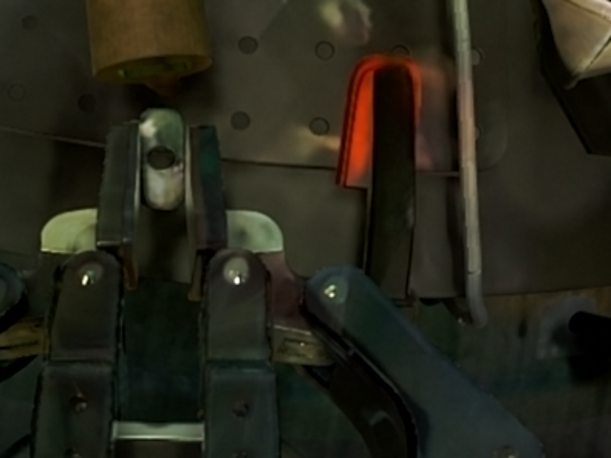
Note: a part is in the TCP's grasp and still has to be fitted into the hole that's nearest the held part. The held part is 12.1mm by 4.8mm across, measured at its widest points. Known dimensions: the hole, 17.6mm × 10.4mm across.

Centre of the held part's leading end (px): (160, 109)
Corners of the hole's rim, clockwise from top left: (117, 71), (184, 60), (188, 68), (124, 78)
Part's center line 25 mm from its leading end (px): (162, 205)
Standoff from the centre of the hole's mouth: 11 mm
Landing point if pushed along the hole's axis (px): (154, 66)

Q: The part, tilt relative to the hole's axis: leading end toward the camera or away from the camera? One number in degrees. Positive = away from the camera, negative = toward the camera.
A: -2

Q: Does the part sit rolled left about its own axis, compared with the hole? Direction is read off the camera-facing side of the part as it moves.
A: No

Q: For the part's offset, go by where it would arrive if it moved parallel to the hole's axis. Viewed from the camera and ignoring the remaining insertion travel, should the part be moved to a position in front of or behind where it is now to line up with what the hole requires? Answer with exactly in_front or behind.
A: behind

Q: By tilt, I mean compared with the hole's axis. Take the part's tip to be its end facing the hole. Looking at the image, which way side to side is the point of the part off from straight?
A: Right

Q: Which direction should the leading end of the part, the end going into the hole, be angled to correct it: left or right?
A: left
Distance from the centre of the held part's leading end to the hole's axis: 4 mm
